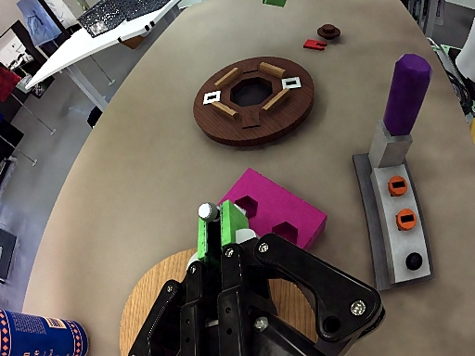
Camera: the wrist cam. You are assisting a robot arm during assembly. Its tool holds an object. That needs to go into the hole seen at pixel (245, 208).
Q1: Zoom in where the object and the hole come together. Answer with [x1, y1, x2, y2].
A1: [170, 150, 290, 270]
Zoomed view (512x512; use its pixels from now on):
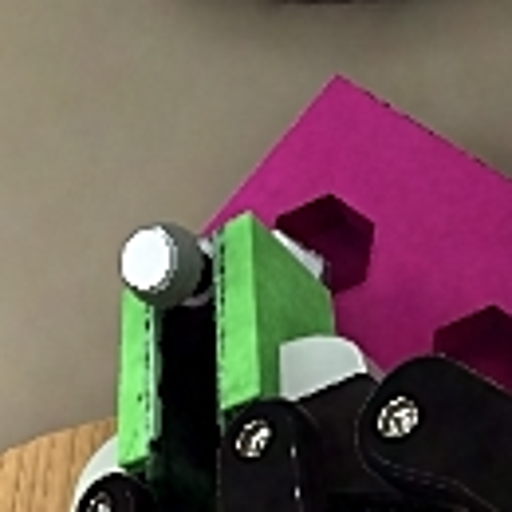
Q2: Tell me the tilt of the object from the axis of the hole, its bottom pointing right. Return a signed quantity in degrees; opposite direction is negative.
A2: 11.7
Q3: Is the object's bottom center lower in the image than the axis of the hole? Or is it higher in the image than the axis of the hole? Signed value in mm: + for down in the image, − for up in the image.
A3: 15
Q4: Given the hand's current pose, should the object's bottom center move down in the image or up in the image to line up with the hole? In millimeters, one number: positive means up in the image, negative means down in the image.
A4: 15
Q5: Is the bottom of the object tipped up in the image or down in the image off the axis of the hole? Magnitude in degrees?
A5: 10.5° up
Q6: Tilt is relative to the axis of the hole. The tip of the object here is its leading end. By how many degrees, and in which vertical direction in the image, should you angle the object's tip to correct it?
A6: 10.5° down
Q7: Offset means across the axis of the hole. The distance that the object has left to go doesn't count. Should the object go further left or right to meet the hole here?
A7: right
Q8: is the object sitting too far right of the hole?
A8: no
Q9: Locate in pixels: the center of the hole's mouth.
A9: (319, 248)
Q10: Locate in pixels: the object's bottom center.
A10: (282, 296)
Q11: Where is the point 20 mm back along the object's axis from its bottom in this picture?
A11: (221, 280)
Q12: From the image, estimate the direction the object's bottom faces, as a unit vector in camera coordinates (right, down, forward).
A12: [0.46, 0.27, 0.85]
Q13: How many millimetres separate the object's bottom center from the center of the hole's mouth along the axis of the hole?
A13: 16 mm
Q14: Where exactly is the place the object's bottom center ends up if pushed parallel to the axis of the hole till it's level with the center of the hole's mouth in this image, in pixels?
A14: (307, 325)
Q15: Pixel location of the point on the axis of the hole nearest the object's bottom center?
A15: (296, 214)
